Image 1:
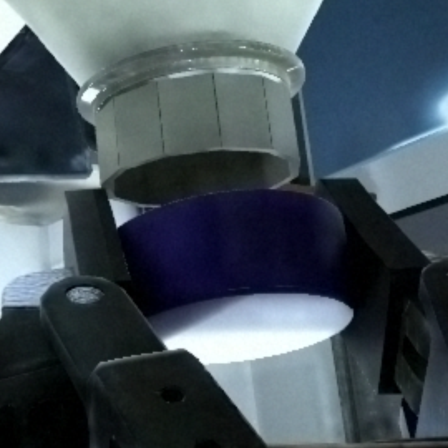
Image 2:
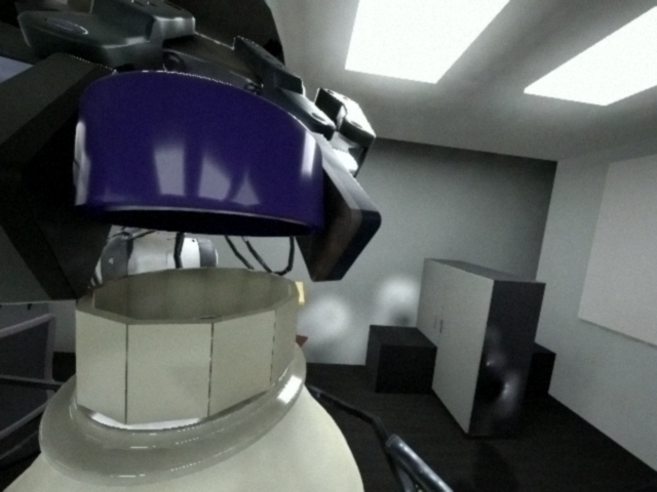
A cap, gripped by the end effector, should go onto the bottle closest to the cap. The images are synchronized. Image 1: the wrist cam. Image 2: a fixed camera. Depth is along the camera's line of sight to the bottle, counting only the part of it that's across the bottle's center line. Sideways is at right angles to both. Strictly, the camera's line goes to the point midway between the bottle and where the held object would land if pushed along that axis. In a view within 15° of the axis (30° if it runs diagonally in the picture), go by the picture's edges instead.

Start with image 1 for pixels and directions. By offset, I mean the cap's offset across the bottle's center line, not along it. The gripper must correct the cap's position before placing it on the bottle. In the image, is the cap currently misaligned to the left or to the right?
To the right
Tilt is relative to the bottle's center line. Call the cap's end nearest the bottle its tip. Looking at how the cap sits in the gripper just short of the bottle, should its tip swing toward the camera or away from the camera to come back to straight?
Its tip should swing 9.0° toward the camera.
